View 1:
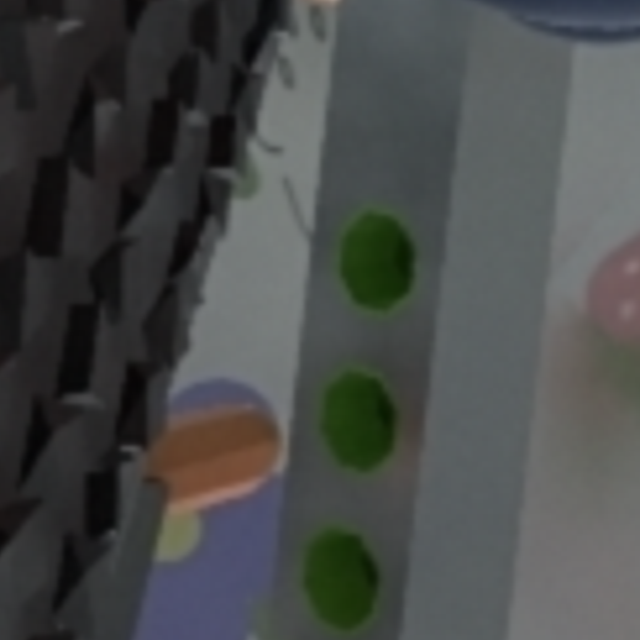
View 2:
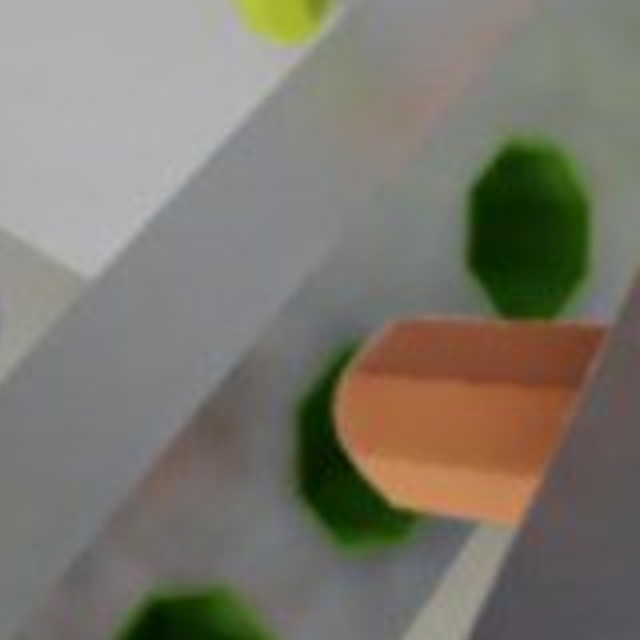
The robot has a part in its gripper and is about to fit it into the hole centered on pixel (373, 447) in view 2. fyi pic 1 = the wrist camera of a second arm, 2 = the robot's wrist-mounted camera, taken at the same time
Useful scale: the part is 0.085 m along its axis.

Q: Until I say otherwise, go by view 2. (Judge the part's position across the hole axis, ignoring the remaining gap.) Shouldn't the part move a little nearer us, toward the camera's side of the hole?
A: No
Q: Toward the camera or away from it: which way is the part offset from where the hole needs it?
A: Toward
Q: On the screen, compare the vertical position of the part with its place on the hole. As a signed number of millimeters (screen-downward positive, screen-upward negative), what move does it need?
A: +4.1 mm
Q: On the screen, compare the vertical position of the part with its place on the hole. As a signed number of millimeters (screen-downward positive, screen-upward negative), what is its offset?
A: -4.1 mm
